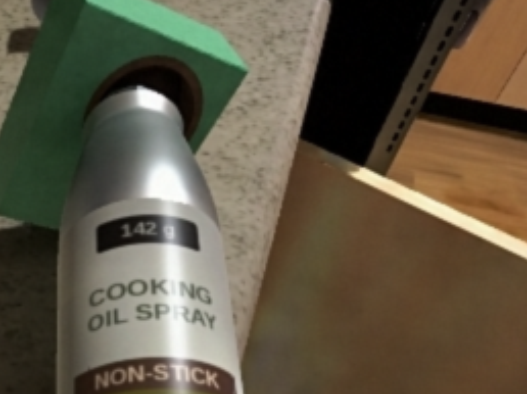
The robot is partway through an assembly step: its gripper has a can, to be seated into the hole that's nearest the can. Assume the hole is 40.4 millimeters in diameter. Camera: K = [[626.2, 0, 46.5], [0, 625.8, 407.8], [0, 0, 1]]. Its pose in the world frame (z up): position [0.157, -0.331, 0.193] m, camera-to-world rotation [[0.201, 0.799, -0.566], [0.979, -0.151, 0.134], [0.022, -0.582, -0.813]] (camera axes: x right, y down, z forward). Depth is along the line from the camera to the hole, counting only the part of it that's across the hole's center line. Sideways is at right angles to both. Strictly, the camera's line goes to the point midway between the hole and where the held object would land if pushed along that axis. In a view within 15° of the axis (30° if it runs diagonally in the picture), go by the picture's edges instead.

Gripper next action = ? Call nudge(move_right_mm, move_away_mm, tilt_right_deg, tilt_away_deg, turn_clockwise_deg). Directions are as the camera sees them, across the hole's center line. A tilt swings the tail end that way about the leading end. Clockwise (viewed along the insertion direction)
nudge(2.9, 7.8, 15, -2, 0)
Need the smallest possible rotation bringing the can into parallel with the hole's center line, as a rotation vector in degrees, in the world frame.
[0, -10, 12]
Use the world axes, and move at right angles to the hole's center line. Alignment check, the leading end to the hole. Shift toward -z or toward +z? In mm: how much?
5.0 mm -z
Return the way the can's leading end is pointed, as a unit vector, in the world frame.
[-0.96, 0.21, 0.16]
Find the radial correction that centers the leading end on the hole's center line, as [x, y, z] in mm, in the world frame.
[0.0, 6.7, -5.0]
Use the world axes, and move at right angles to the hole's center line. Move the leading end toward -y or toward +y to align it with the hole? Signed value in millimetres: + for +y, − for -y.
6.7
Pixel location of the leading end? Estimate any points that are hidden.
(130, 114)
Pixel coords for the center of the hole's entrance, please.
(142, 119)
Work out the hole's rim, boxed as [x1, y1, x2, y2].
[91, 65, 194, 167]
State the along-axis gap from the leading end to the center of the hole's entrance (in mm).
4.2
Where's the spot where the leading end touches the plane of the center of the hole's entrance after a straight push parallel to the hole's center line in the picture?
(127, 108)
